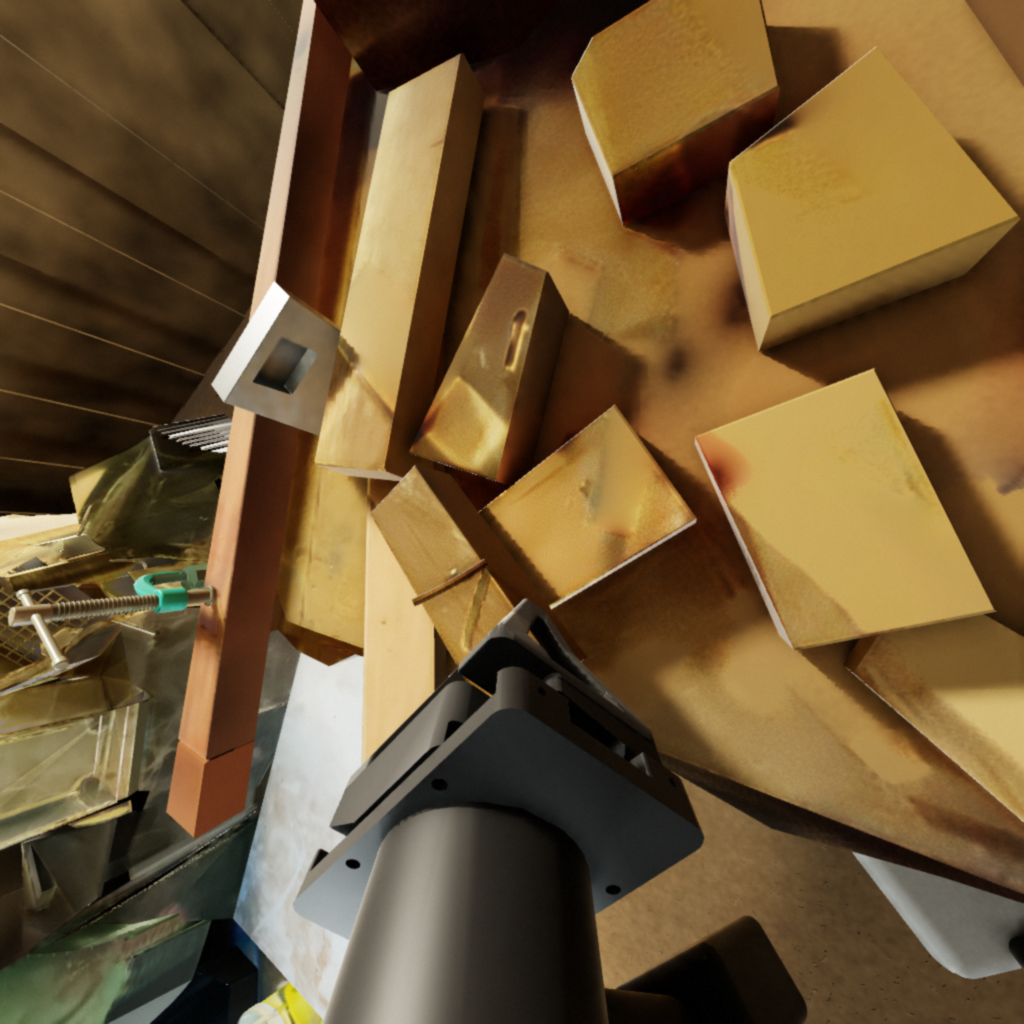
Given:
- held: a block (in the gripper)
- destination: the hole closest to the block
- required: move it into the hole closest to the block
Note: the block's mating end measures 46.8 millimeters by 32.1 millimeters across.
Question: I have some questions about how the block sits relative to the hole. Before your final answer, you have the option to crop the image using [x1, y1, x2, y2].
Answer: [100, 120, 610, 630]
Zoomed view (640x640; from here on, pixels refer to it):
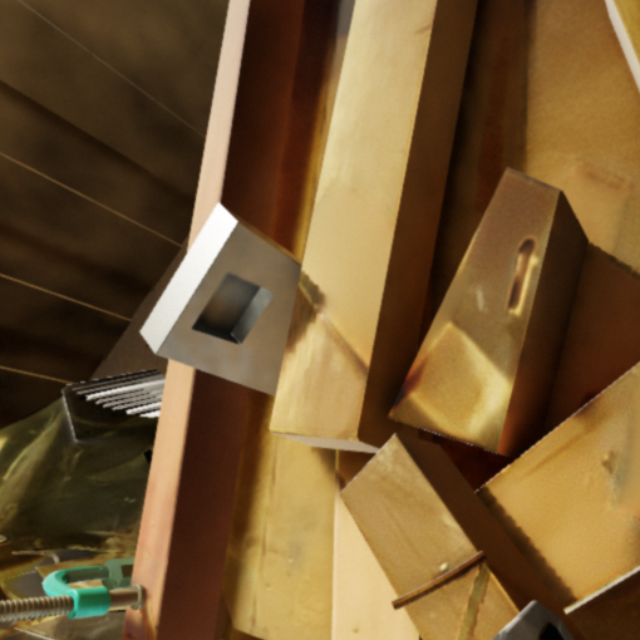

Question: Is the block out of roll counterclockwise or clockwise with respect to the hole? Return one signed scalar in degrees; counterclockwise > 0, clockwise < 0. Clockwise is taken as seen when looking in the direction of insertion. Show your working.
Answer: Across its leading end, its midline runs from (362, 497) to (419, 436)
Matched to the hole, that would run from (361, 497) to (419, 437)
So it's rolled about 0°
Answer: 0

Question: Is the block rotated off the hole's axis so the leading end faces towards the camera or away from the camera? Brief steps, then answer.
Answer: Leading end at (390, 468)
50 mm back along its center line: (437, 543)
If it were straight, that would be at (450, 535)
The difference has a component of 1.3 px towards the camera
At about 0.87 px/mm, that's 1.3 / 0.87 = 1.5 mm
Its back end leans asin(1.5 / 50) = 2° that way, so its leading end points away from the camera
Answer: Away

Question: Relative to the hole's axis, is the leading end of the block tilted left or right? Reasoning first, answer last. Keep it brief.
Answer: Leading end at (390, 468)
50 mm back along its center line: (437, 543)
If it were straight, that would be at (450, 535)
The difference has a component of 15.5 px left
At about 2.18 px/mm, that's 15.5 / 2.18 = 7.1 mm
Its back end leans asin(7.1 / 50) = 8° that way, so its leading end points right
Answer: Right

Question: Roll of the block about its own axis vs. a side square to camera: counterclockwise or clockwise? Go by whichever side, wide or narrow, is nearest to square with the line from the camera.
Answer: Counterclockwise

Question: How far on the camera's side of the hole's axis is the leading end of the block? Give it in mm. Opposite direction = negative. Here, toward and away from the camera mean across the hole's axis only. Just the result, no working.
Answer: +10.9

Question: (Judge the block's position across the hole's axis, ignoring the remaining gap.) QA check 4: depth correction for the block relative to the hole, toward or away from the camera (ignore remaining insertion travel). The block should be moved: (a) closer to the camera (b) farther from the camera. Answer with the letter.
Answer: b

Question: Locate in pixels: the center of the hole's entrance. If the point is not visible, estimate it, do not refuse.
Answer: (234, 310)

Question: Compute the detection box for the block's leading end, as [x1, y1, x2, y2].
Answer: [338, 432, 438, 499]

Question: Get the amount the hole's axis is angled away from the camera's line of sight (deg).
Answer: 34°

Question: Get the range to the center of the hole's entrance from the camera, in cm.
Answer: 39.0 cm

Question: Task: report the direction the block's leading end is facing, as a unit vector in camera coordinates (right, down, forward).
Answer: [-0.55, -0.72, 0.42]

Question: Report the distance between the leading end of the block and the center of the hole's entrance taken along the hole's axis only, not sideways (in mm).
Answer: 182.1 mm

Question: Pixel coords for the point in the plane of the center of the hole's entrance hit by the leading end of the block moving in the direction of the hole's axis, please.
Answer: (232, 291)
